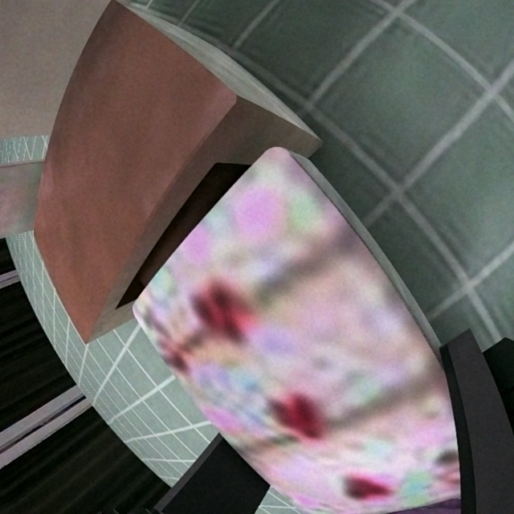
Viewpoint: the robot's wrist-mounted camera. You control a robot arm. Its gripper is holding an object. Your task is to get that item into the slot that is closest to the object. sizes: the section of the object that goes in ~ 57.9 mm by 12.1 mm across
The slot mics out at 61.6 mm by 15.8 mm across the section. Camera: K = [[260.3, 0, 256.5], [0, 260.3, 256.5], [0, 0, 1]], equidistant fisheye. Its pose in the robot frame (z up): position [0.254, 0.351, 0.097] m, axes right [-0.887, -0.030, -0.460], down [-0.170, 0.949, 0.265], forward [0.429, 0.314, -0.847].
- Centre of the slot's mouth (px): (168, 250)
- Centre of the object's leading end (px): (195, 242)
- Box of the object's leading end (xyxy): [130, 139, 297, 307]
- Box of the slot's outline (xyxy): [114, 162, 257, 310]
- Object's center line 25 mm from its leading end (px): (261, 336)
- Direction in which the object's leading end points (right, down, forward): [-0.59, -0.80, 0.14]
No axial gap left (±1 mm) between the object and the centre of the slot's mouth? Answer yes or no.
No
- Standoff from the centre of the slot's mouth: 5.6 mm
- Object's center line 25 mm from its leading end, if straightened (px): (264, 333)
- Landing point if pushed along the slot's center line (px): (181, 223)
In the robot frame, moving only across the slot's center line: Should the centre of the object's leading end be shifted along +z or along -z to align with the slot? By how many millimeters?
3.5 mm -z
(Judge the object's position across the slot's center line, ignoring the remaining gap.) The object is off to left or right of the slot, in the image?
Right
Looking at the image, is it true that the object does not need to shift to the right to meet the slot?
Yes
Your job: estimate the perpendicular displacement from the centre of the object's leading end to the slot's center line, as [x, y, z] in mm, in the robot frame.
[8.7, 8.8, -3.5]
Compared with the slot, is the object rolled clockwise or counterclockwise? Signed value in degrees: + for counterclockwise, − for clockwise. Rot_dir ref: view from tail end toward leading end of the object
-2
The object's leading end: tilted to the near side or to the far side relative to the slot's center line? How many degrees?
3° to the far side
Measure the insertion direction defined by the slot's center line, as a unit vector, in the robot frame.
[0.71, -0.70, 0.00]
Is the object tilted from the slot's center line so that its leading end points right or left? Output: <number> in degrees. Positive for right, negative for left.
+2
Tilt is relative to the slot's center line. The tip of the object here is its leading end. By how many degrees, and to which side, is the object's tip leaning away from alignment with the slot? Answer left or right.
2 degrees, right
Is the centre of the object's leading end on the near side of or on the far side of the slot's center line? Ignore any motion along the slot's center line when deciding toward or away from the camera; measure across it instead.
Near side
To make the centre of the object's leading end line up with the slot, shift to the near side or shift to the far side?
Far side
